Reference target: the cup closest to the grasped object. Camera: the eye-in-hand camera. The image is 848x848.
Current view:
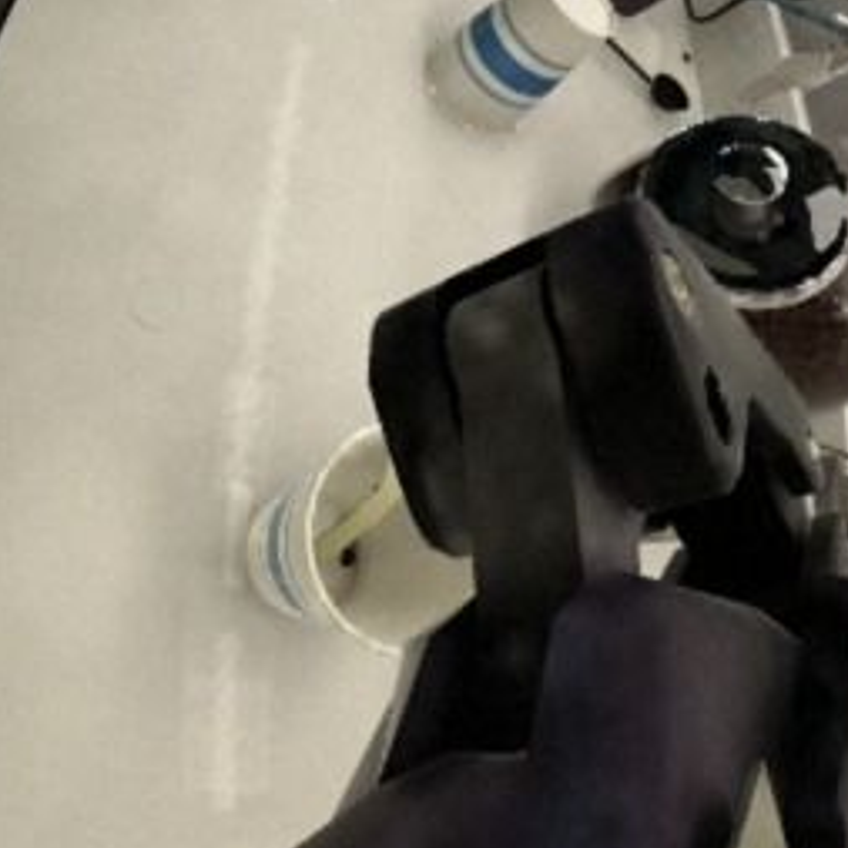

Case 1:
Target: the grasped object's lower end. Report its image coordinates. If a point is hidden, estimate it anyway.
(415, 534)
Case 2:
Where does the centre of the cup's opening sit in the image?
(416, 537)
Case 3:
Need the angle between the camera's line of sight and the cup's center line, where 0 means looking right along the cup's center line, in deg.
31
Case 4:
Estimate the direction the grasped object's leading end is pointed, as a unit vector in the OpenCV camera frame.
[-0.56, 0.10, 0.82]
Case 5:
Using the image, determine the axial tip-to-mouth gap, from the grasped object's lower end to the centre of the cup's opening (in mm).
1
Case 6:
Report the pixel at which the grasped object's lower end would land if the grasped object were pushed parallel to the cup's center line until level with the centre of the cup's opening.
(413, 534)
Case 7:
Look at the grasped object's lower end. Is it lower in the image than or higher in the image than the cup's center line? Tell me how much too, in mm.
1 mm higher
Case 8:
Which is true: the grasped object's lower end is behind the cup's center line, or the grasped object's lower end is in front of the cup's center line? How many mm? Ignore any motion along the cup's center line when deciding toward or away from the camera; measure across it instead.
1 mm in front
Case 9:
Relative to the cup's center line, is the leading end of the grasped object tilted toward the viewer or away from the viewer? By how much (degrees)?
Can't tell exactly from this view: somewhere between 11° toward and 32° away. A closer look or another angle would help.
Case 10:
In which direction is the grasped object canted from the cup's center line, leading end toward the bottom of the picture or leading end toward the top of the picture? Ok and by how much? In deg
Unclear from this view: probably between 8° up and 35° down. A closer look or another angle would help.
